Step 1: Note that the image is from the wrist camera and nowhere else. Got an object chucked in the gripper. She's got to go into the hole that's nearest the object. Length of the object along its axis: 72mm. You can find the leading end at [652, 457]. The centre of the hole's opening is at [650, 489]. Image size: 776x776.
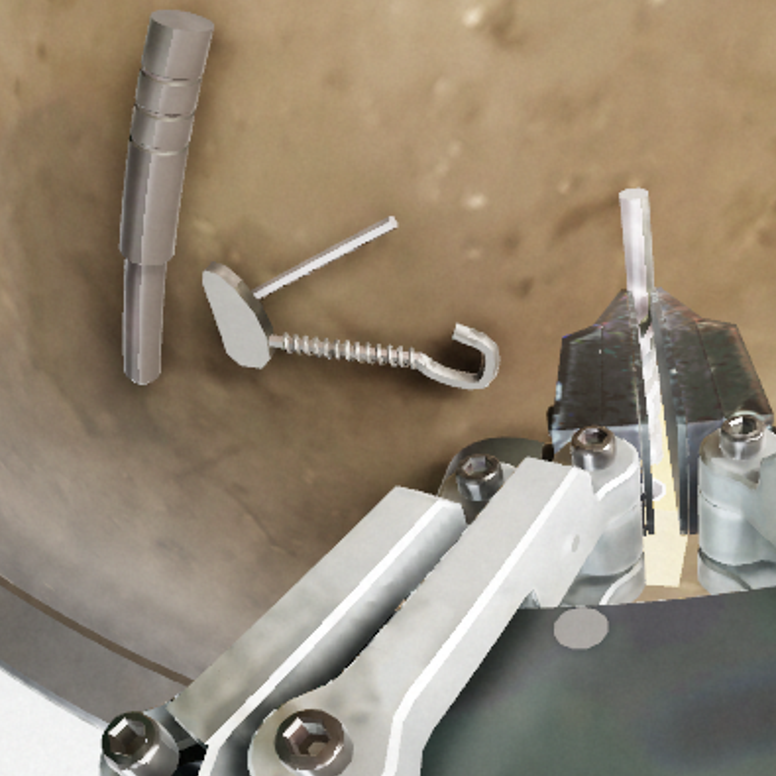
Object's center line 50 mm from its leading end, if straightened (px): [666, 284]
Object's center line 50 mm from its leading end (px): [641, 290]
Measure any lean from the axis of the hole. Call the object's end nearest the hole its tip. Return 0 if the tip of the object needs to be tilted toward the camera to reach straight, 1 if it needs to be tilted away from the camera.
0
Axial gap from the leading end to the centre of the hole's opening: 17.6 mm
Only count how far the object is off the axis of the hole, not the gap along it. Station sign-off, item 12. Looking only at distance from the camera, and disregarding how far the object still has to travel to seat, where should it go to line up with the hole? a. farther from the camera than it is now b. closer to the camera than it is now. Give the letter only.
a
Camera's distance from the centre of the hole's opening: 18.2 cm
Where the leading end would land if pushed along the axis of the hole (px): [647, 502]
